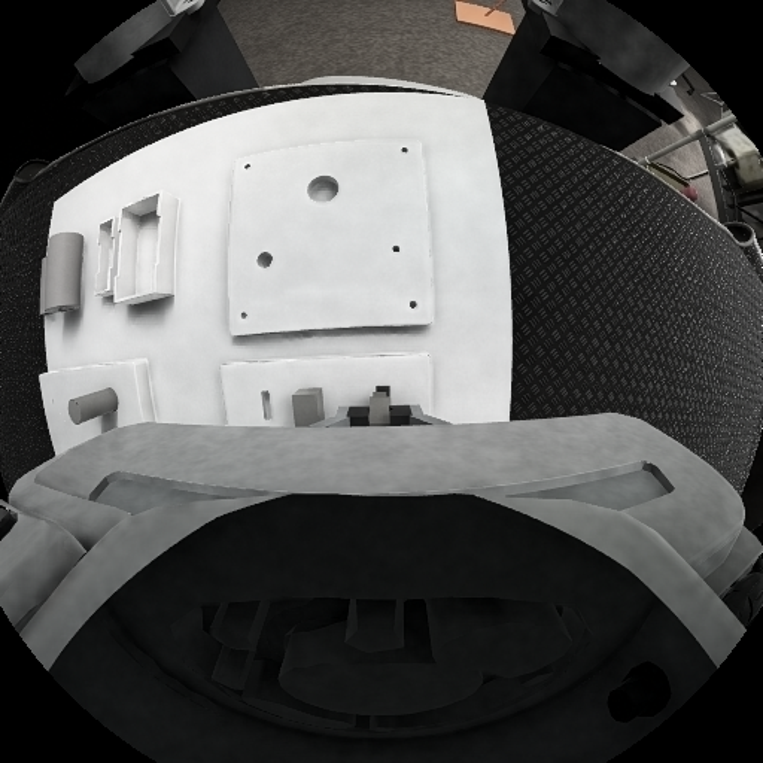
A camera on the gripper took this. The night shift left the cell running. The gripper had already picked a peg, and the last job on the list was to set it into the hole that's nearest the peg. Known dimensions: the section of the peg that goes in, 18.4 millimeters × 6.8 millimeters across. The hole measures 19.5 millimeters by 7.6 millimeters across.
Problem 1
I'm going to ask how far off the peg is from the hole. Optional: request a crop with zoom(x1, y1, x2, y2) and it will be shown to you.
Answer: zoom(310, 310, 460, 460)
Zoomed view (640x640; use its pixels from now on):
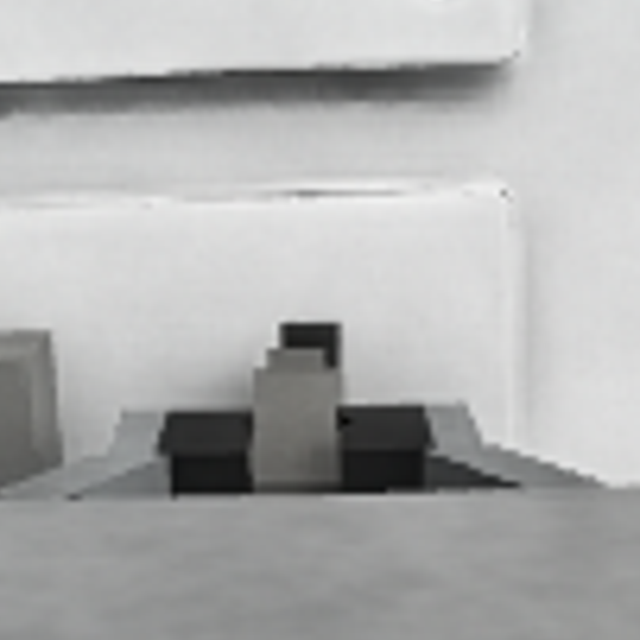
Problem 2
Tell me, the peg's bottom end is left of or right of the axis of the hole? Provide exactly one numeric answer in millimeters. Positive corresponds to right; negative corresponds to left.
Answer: -2.2
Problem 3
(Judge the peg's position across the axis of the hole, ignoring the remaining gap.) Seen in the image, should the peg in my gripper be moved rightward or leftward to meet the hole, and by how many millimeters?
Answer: Rightward, 2.2 mm
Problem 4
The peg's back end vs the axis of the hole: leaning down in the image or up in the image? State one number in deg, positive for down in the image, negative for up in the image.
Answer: 10
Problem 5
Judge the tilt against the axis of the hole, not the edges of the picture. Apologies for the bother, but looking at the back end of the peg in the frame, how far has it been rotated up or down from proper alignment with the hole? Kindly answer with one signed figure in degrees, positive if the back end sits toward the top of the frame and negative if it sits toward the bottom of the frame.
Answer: -10°
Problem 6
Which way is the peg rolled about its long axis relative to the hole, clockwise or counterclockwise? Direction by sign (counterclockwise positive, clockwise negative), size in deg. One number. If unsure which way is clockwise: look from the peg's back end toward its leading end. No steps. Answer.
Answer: -3
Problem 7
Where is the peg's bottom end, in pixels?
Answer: (295, 417)
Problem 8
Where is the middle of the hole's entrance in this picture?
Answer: (313, 399)
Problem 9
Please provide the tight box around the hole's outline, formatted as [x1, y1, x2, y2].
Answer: [279, 320, 346, 476]
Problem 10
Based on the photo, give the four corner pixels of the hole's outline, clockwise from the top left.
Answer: (279, 323), (341, 320), (346, 473), (285, 476)
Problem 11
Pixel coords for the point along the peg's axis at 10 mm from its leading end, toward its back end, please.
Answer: (296, 455)
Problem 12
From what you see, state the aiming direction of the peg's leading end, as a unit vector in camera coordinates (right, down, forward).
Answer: [-0.01, -0.35, 0.94]
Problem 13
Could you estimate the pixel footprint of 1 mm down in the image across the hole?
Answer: 7.8
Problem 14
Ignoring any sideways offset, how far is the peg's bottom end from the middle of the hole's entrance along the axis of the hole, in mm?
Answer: Unclear from nearly end-on: probably 0 to 10 mm. A look from the side would settle it.
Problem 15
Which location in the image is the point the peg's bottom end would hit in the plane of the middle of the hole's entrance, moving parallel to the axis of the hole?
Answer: (295, 413)
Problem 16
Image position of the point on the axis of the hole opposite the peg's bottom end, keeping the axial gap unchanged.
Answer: (313, 403)
